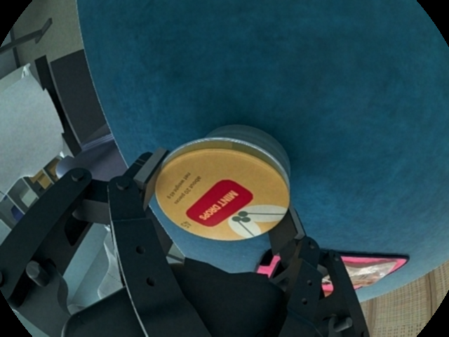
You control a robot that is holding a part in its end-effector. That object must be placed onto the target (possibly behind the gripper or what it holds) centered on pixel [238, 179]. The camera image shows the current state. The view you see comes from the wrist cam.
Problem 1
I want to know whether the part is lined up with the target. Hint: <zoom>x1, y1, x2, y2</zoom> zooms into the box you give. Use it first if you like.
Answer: <zoom>120, 20, 360, 260</zoom>
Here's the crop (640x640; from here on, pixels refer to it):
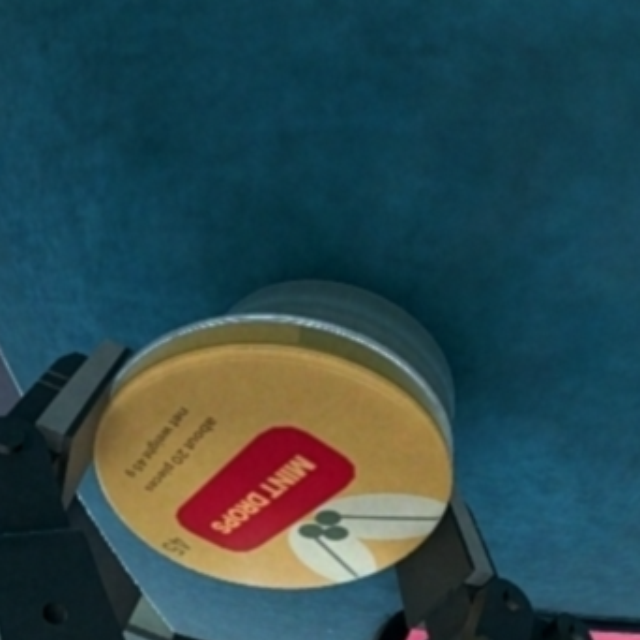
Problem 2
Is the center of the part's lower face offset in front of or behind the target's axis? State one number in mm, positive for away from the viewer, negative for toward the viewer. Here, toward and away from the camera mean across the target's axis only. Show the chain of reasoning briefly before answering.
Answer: Leading end at [272, 471], target at [315, 424]
Gap along the axis ≈ 26.8 mm
Pushed straight on, it lands at [305, 392]
Its miss has a component of 27.0 px toward the viewer
Scale that way ≈ 2.64 px/mm
Offset = 27.0 / 2.64 = 10.2 mm
Answer: -10.2
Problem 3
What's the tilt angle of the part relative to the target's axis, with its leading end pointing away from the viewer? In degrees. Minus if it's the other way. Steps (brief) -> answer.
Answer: If it were straight, the part would be seen about 55° from end-on
It's seen about 48° from end-on
Its back end leans 55 - 48 = 7° toward the viewer, so its leading end points away from the viewer
Answer: 7
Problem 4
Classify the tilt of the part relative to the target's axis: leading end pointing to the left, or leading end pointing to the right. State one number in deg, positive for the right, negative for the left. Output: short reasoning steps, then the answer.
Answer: Leading end at [272, 471]
10 mm back along its center line: [267, 507]
If it were straight, that would be at [256, 508]
The difference has a component of 9.8 px to the right
At about 4.9 px/mm, that's 9.8 / 4.9 = 2.0 mm
Its back end leans asin(2.0 / 10) = 12° that way, so its leading end points to the left
Answer: -12
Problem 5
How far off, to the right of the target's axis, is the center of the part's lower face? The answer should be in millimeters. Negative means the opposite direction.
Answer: -5.6
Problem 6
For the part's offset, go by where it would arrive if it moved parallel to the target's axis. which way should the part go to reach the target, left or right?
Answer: right
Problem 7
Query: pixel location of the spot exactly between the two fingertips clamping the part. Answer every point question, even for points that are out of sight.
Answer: [273, 435]
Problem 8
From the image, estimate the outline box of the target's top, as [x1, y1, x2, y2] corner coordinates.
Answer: [189, 306, 452, 506]
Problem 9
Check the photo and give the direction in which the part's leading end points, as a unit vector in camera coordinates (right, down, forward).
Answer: [0.08, -0.62, 0.78]
